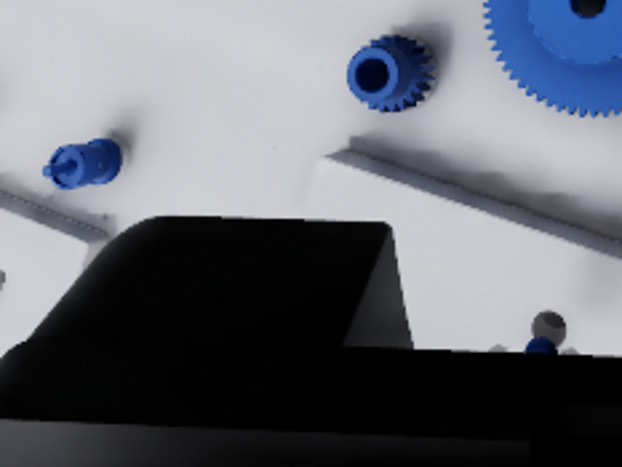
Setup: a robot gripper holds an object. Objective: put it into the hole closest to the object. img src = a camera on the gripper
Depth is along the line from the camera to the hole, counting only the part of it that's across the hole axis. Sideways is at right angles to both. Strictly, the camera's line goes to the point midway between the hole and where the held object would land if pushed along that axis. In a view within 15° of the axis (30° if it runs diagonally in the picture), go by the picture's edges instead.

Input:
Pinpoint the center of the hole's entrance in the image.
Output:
(549, 329)
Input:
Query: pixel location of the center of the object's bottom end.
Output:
(541, 354)
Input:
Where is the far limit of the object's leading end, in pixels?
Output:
(534, 372)
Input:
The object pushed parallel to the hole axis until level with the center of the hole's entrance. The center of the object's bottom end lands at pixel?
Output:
(550, 329)
